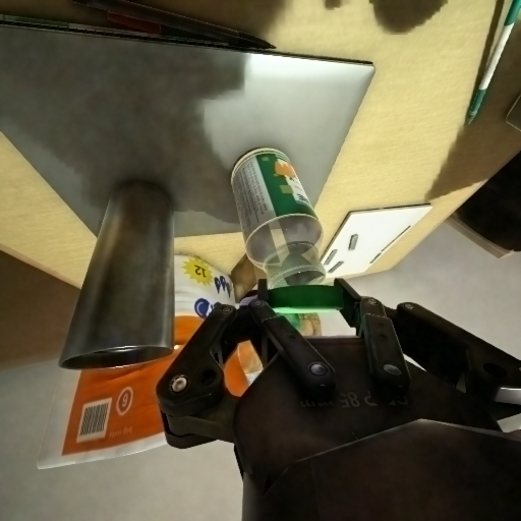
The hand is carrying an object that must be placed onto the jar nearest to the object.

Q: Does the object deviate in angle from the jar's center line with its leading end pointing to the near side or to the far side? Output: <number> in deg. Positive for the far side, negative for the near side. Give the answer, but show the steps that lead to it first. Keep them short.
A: If it were straight, the object would be seen about 71° from end-on
It's seen about 81° from end-on
Its rear end leans 81 - 71 = 10° to the far side, so its leading end points to the near side
Final answer: -10
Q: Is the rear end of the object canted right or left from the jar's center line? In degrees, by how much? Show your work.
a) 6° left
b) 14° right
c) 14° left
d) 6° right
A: Leading end at (302, 292)
10 mm back along its center line: (303, 305)
If it were straight, that would be at (306, 304)
The difference has a component of 3.3 px left
At about 1.31 px/mm, that's 3.3 / 1.31 = 2.5 mm
Its rear end leans asin(2.5 / 10) = 14° that way, so its leading end points right
Final answer: c
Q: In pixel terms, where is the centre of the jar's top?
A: (298, 284)
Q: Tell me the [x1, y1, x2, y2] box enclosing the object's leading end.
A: [265, 284, 342, 297]
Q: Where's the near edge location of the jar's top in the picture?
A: (294, 273)
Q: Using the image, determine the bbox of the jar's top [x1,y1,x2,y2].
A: [270, 269, 326, 296]
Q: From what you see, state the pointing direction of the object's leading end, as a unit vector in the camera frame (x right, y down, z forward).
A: [-0.01, -0.95, 0.32]
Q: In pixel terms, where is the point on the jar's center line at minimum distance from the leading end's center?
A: (303, 299)
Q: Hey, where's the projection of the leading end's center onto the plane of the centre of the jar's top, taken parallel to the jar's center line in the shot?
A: (296, 276)
